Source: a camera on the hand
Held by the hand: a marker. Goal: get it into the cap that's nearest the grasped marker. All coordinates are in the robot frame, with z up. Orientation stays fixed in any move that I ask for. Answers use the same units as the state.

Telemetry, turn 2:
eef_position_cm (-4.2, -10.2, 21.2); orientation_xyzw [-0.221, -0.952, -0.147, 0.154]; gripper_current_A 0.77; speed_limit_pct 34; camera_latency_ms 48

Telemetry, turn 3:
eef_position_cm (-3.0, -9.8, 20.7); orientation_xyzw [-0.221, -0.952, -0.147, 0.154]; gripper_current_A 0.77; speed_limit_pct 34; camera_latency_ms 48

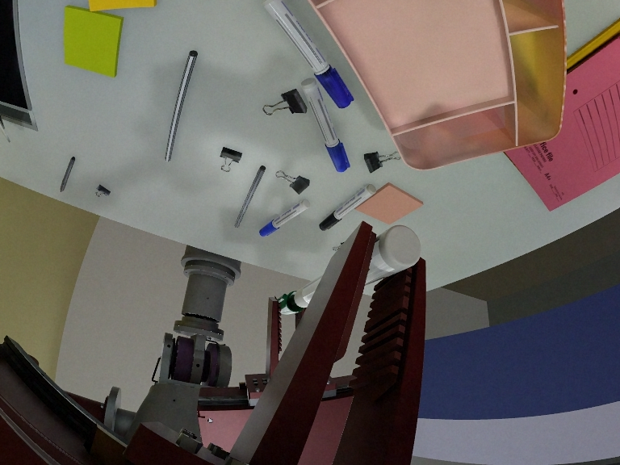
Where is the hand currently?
(-3.0, -9.8, 20.7)
